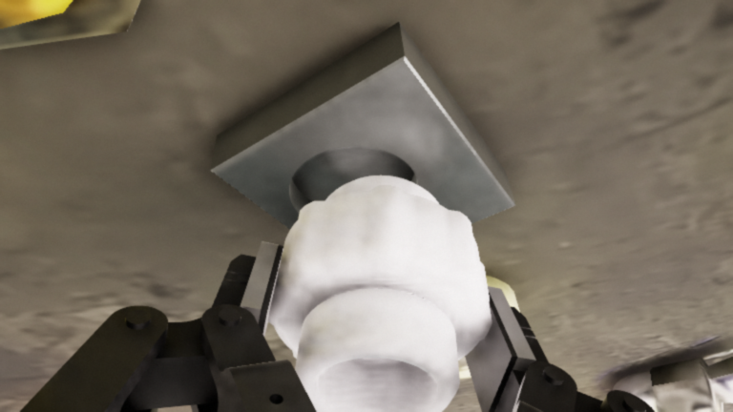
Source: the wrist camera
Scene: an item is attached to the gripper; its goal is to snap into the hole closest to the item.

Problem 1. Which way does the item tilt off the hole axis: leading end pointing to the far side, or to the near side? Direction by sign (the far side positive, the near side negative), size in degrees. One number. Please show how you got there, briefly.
Leading end at (381, 219)
50 mm back along its center line: (377, 342)
If it were straight, that would be at (393, 355)
The difference has a component of 11.2 px to the near side
At about 1.56 px/mm, that's 11.2 / 1.56 = 7.2 mm
Its tail end leans asin(7.2 / 50) = 8° that way, so its leading end points to the far side
So: 8
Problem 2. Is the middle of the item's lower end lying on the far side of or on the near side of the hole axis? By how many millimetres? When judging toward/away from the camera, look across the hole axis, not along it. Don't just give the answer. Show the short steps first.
Leading end at (381, 219), hole at (354, 193)
Gap along the axis ≈ 8.3 mm
Pushed straight in, it lands at (380, 201)
Its miss has a component of 9.8 px to the far side
Scale that way ≈ 1.86 px/mm
Offset = 9.8 / 1.86 = 5.3 mm
So: 5.3 mm to the far side
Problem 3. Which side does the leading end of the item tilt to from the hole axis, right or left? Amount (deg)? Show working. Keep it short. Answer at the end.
Leading end at (381, 219)
50 mm back along its center line: (377, 342)
If it were straight, that would be at (393, 355)
The difference has a component of 14.8 px left
At about 3.55 px/mm, that's 14.8 / 3.55 = 4.2 mm
Its tail end leans asin(4.2 / 50) = 5° that way, so its leading end points right
So: 5° right
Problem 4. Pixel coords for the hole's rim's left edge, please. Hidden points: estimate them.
(289, 197)
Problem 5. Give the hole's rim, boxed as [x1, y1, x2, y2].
[289, 146, 418, 232]
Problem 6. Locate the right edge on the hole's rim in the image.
(418, 189)
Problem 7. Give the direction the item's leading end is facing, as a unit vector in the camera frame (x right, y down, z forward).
[0.04, -0.67, 0.74]
